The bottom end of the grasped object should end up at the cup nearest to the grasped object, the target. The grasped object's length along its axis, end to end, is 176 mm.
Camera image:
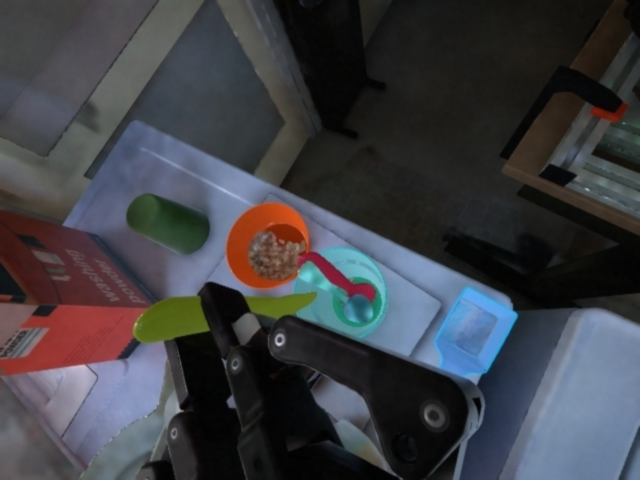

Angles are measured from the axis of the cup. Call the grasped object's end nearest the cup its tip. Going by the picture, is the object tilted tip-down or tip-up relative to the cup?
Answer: tip-up
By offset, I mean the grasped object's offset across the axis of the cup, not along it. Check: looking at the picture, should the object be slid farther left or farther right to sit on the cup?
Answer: Farther right
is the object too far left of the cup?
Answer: yes
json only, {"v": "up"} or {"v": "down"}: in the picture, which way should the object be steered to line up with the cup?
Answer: {"v": "up"}
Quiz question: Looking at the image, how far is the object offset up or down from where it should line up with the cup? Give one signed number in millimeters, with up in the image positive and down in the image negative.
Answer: -5.4 mm
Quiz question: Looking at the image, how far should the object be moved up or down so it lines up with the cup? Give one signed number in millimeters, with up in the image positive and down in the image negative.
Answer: +5.4 mm
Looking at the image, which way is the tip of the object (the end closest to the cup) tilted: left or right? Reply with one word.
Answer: right
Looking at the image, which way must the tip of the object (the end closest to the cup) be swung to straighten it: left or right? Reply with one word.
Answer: left
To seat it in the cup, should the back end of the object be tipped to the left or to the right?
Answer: right
